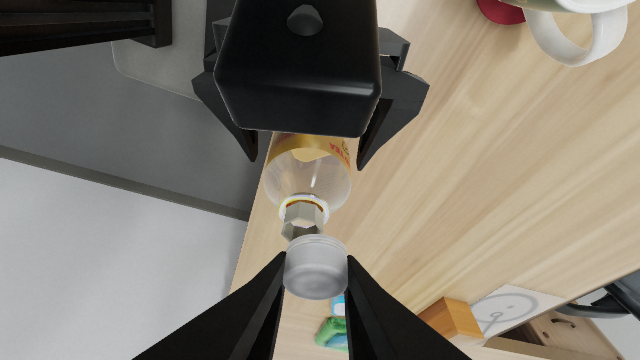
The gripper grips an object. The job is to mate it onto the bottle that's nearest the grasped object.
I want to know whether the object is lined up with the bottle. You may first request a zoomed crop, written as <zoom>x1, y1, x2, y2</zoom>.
<zoom>260, 170, 390, 300</zoom>
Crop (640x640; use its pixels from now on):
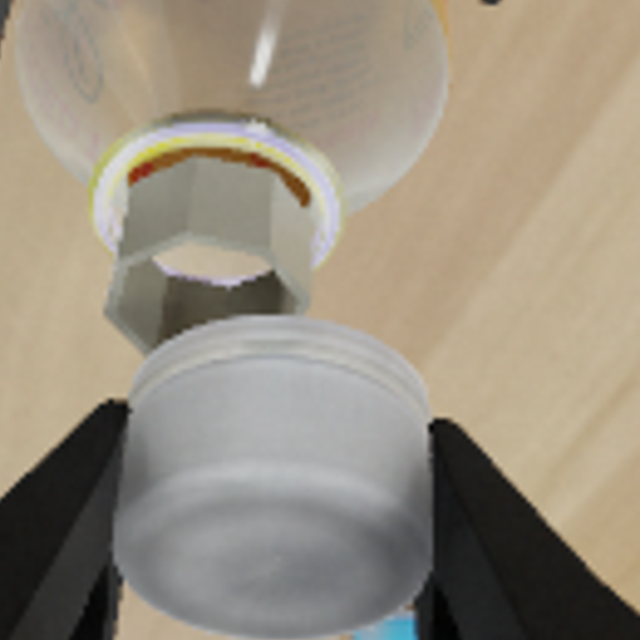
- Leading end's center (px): (279,413)
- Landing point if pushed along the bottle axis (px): (284,283)
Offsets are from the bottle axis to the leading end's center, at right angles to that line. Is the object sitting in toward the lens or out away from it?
in
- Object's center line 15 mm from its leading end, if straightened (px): (273,558)
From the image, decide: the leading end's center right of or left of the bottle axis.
Right
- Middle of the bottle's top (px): (206,307)
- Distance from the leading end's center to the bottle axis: 0.0097 m
